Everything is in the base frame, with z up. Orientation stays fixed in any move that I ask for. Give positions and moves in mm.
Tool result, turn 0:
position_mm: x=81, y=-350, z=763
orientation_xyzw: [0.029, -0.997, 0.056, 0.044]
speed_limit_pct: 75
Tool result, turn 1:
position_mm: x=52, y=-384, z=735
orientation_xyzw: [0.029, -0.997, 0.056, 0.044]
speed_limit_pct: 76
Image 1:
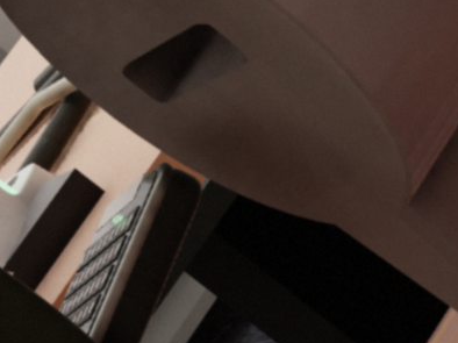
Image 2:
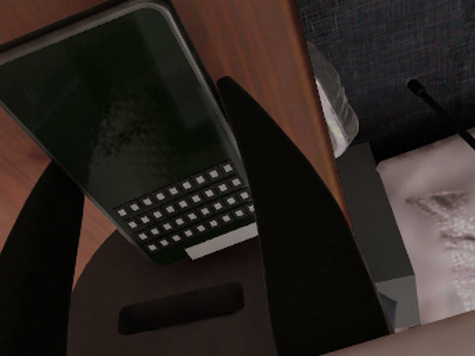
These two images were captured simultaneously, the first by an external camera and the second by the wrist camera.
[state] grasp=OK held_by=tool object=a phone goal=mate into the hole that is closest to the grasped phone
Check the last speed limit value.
76%
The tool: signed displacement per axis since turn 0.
x=-29, y=-34, z=-28
